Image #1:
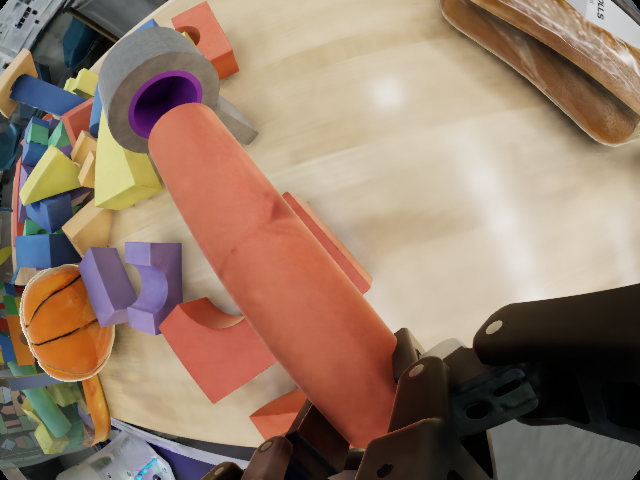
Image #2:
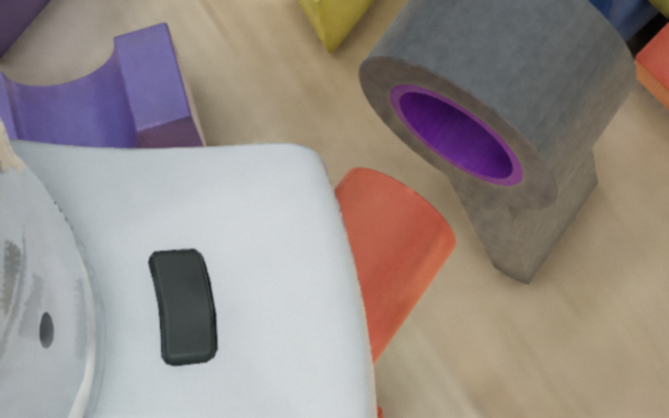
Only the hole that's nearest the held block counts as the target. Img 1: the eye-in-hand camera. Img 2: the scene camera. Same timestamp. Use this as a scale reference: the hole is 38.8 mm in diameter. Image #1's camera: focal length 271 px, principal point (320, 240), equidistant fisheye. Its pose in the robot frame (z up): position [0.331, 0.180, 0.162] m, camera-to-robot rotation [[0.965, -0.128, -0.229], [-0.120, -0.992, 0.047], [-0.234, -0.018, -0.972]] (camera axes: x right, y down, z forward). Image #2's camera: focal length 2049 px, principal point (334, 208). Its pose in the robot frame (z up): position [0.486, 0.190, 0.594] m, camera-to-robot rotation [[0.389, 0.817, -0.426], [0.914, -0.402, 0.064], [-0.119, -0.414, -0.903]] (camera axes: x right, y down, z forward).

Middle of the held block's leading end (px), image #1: (183, 135)
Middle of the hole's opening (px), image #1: (166, 106)
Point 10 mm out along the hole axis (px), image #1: (172, 116)
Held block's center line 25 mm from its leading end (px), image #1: (202, 166)
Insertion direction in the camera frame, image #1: [-0.62, -0.77, 0.16]
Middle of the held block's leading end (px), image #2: (401, 209)
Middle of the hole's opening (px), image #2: (455, 135)
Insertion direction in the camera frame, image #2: [0.56, -0.78, 0.28]
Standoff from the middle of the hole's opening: 0.028 m
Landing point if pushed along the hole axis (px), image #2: (454, 134)
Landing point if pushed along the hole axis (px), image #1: (165, 106)

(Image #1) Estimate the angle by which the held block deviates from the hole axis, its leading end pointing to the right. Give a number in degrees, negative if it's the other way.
0
